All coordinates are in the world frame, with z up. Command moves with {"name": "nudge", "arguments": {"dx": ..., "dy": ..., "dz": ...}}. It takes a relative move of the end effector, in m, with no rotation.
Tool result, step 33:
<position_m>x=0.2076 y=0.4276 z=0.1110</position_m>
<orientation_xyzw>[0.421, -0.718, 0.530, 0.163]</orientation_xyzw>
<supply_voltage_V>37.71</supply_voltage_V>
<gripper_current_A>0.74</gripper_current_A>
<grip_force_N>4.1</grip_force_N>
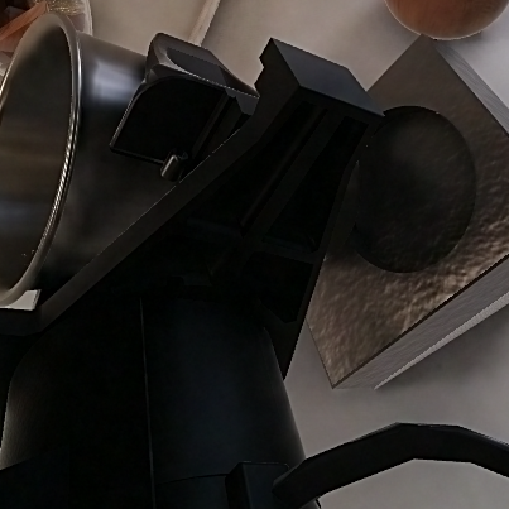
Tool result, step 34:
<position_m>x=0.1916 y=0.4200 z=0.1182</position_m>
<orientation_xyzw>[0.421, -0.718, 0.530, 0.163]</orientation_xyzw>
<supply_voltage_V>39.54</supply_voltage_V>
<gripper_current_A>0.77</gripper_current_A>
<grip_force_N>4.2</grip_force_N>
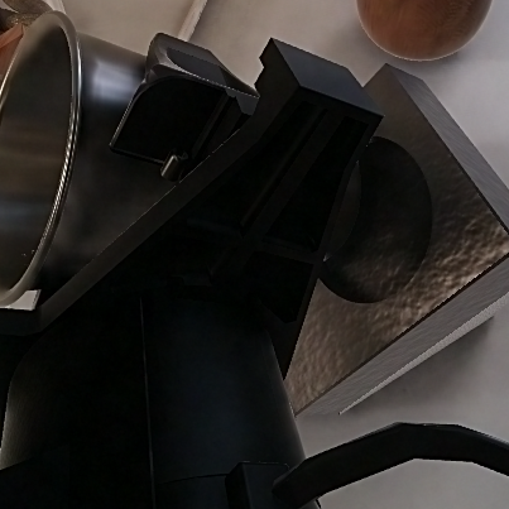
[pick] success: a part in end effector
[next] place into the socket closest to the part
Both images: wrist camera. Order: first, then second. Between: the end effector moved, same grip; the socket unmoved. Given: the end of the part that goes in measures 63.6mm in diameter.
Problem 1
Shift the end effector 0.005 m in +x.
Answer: {"name": "nudge", "arguments": {"dx": 0.0050, "dy": 0.0000, "dz": 0.0000}}
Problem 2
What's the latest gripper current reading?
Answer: 0.77 A
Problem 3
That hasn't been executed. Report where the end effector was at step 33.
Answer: x=0.2076 y=0.4276 z=0.1110
